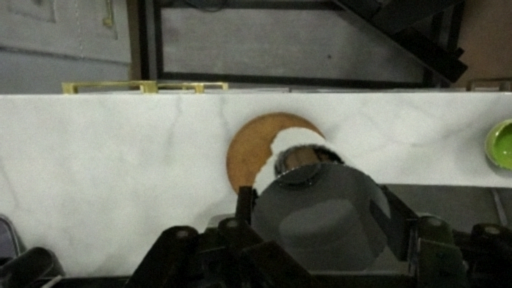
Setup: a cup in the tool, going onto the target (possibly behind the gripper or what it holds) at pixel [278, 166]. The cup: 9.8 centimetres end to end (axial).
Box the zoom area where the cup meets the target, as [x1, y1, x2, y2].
[170, 50, 400, 280]
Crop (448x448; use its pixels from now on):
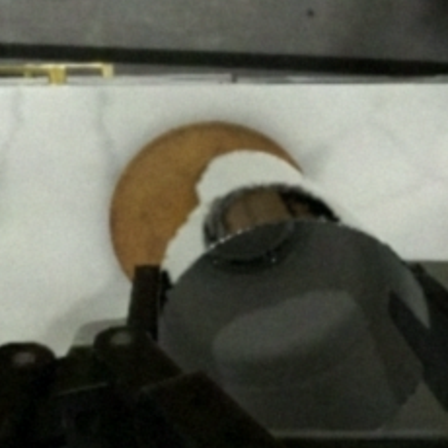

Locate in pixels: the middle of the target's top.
[210, 227]

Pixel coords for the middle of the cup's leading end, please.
[241, 212]

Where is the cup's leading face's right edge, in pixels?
[299, 212]

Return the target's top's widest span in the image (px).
208 px

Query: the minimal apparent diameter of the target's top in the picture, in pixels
199 px

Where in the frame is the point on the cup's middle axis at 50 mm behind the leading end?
[260, 264]

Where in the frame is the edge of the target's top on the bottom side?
[209, 324]

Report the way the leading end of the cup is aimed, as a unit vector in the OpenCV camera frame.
[0.00, -0.29, 0.96]

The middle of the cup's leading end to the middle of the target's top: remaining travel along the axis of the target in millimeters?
Hard to tell at this size: roughly 19 to 47 mm. A closer look would settle it.

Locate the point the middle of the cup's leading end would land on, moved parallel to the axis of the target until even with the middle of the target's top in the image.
[241, 194]

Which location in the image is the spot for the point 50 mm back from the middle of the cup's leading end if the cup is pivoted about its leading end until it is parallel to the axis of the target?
[242, 250]

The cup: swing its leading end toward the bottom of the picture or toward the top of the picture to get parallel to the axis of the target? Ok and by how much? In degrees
down, 5.6 degrees

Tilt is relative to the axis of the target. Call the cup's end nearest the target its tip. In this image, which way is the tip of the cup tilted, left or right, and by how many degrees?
Left, 7.0 degrees

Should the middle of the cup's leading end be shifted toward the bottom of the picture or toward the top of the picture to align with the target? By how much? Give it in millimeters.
down, 16 mm

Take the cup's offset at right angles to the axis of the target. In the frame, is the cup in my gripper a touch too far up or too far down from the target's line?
up
